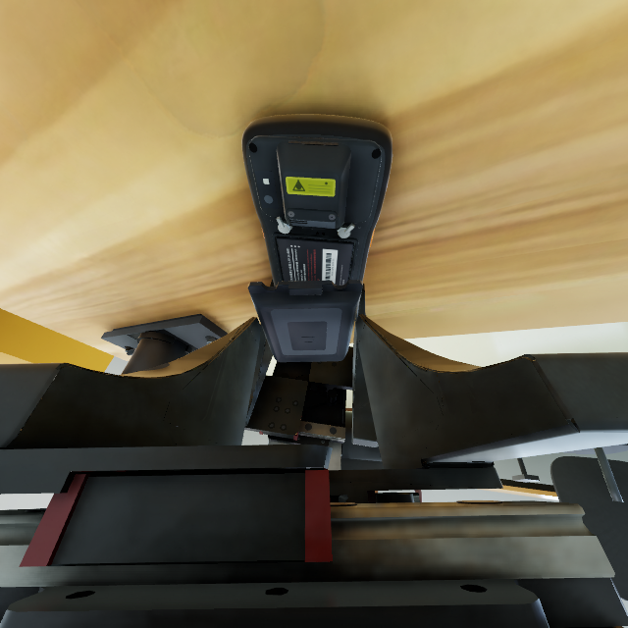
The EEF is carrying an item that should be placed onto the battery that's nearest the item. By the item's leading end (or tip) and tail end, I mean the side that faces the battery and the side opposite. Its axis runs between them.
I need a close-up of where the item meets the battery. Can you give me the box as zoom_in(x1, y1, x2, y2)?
zoom_in(220, 180, 450, 410)
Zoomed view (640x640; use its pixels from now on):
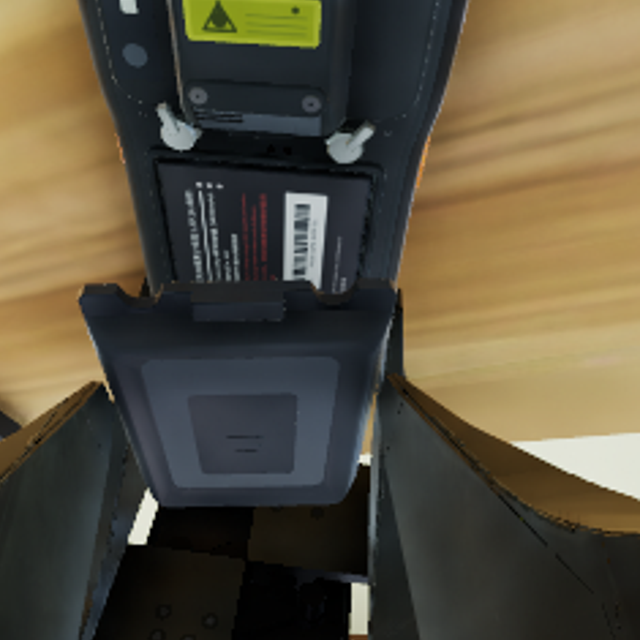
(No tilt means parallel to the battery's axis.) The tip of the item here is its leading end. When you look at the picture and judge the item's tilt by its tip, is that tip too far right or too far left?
The tip is too far left.
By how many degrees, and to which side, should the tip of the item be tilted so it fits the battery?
8° to the right
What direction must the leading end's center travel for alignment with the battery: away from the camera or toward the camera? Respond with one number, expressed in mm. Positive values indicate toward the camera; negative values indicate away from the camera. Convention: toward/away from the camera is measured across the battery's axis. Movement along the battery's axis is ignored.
0.1
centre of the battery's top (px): x=265, y=280
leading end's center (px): x=245, y=405
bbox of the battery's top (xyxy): [155, 163, 375, 365]
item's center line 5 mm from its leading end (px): x=245, y=424
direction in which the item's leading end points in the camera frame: [-0.01, -0.83, 0.55]
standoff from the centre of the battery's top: 39.4 mm
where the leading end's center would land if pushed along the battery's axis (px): x=266, y=281
